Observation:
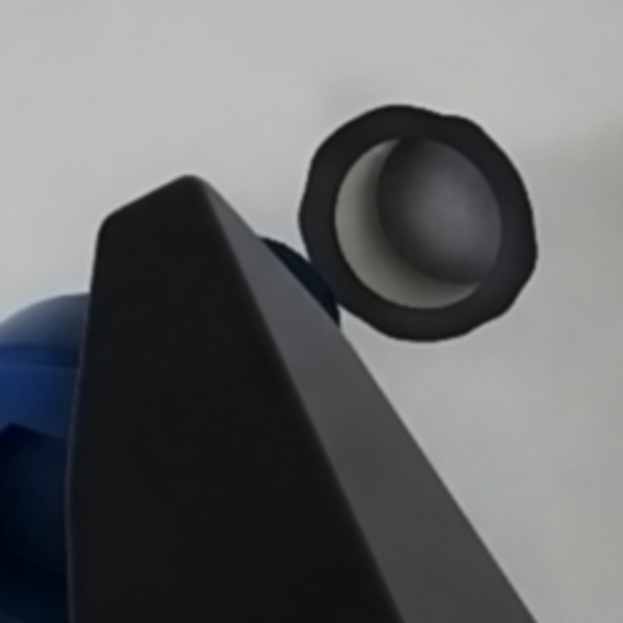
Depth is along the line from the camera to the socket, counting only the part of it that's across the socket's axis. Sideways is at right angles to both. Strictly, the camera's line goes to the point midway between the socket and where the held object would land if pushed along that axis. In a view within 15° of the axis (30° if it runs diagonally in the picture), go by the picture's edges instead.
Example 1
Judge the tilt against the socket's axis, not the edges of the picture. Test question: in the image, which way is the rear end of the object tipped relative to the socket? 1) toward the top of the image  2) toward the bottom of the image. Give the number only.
2

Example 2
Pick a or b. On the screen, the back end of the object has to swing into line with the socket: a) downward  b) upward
b

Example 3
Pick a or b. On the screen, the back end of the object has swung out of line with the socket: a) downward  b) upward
a
